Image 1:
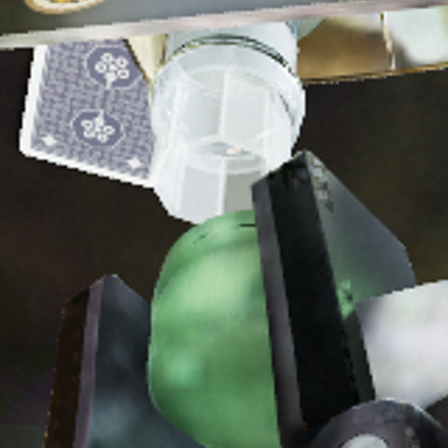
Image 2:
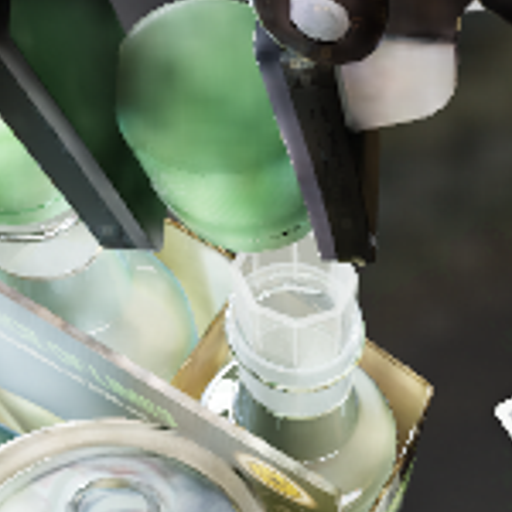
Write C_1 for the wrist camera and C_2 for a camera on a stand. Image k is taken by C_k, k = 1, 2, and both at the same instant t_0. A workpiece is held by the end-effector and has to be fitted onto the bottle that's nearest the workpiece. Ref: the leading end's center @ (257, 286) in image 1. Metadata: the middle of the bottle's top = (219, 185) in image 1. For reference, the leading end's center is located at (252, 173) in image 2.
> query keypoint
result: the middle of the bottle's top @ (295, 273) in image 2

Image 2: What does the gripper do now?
Tilt the workpiece's tail end 11 degrees right and 8 degrees to the far side, pivoting on its leading end. Shift the workpiece 5.6 mm right and 3.1 mm to the near side. Then guide it straight on.
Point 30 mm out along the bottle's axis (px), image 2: (291, 140)
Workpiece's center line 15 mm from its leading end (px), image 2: (220, 103)
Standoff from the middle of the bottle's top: 19.5 mm
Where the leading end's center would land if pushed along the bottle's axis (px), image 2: (259, 256)
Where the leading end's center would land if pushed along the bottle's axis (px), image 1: (261, 177)
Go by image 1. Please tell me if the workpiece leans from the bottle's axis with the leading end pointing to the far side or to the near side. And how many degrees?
Far side, 14 degrees
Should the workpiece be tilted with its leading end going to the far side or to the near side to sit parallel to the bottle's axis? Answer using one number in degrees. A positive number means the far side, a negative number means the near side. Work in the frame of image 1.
-14
